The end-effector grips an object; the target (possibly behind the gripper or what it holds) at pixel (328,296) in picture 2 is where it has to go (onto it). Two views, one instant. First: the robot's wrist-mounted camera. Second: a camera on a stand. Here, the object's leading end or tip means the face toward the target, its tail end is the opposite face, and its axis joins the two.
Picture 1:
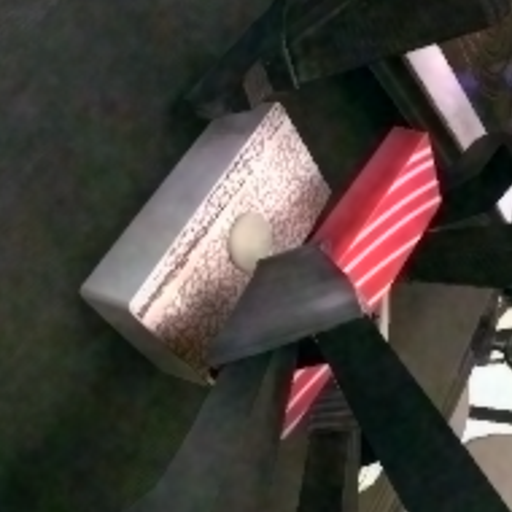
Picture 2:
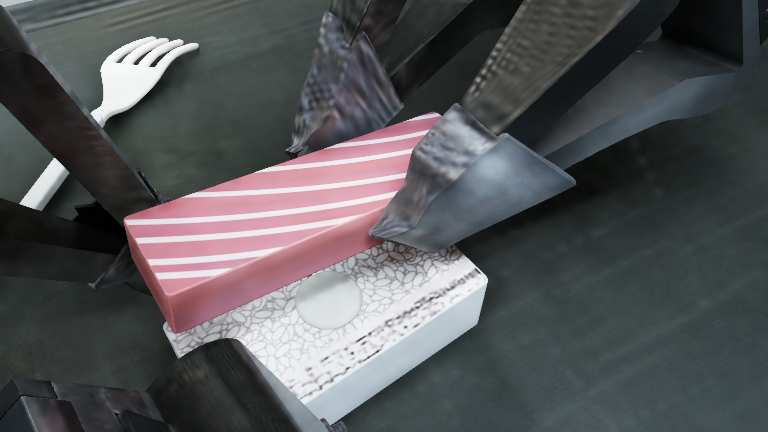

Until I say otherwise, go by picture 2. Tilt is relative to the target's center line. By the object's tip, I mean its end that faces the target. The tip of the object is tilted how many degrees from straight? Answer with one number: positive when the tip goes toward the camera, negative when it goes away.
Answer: +12°
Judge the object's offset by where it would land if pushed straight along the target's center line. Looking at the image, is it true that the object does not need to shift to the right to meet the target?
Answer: Yes
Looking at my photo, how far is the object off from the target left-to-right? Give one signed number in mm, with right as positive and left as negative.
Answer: +0.9 mm
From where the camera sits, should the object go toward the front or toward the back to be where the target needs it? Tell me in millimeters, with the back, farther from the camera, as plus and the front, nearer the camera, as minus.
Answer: -4.4 mm
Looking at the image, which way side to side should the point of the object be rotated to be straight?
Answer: Right
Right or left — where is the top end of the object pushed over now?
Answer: It is pushed over to the right.
